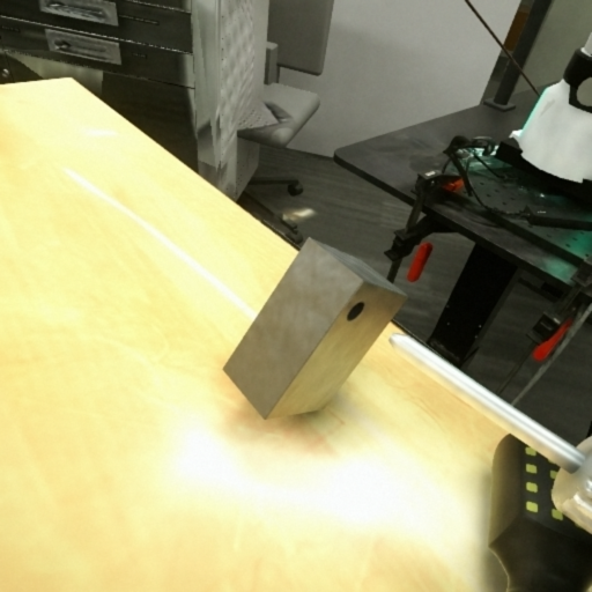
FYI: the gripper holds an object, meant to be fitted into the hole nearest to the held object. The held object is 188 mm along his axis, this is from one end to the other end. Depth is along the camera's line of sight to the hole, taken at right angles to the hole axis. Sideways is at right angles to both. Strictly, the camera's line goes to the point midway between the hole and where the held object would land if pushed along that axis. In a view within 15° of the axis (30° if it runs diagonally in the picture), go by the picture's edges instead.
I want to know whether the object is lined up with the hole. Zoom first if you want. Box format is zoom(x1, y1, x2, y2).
zoom(320, 230, 510, 420)
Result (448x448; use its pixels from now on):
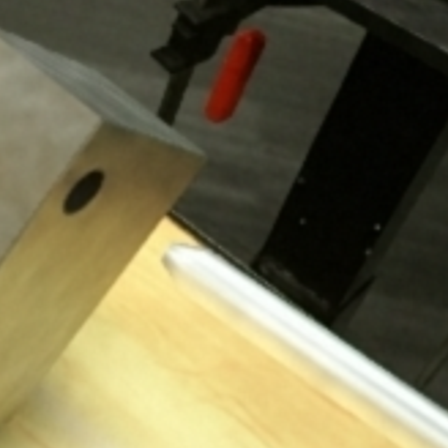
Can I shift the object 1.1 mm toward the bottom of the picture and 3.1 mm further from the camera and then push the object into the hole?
Not yet. Swing the object's back end 5° toward the bottom of the picture and 10° nearer to the camera, pivoting on its leading end. Then make that move, and guide it straight in.
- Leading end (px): x=167, y=251
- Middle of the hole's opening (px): x=84, y=191
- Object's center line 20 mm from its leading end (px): x=304, y=347
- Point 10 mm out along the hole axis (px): x=137, y=236
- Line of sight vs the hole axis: 67°
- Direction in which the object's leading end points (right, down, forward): [-0.75, -0.55, 0.36]
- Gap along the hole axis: 15.4 mm
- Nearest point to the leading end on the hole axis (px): x=167, y=262
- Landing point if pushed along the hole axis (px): x=82, y=179
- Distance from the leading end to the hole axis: 3.3 mm
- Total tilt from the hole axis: 11°
